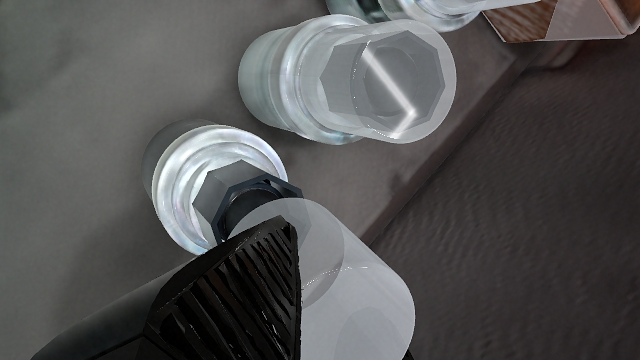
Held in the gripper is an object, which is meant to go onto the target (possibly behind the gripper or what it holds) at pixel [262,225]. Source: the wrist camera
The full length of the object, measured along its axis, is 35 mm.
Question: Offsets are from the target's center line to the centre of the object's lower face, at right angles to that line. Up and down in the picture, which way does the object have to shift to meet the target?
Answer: Up

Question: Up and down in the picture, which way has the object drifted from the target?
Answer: Down

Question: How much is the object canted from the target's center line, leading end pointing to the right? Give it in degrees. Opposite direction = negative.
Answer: +1

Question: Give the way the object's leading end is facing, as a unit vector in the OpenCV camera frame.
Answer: [-0.37, -0.31, 0.88]

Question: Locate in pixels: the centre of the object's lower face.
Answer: (285, 258)

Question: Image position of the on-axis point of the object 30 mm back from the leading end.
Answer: (333, 324)

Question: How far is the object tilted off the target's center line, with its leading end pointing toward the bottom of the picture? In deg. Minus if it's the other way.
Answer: -8

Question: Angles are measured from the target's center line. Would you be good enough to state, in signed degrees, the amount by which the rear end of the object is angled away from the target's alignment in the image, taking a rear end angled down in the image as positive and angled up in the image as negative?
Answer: +8°

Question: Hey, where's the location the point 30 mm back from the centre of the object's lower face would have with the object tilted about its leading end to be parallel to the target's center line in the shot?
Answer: (336, 304)
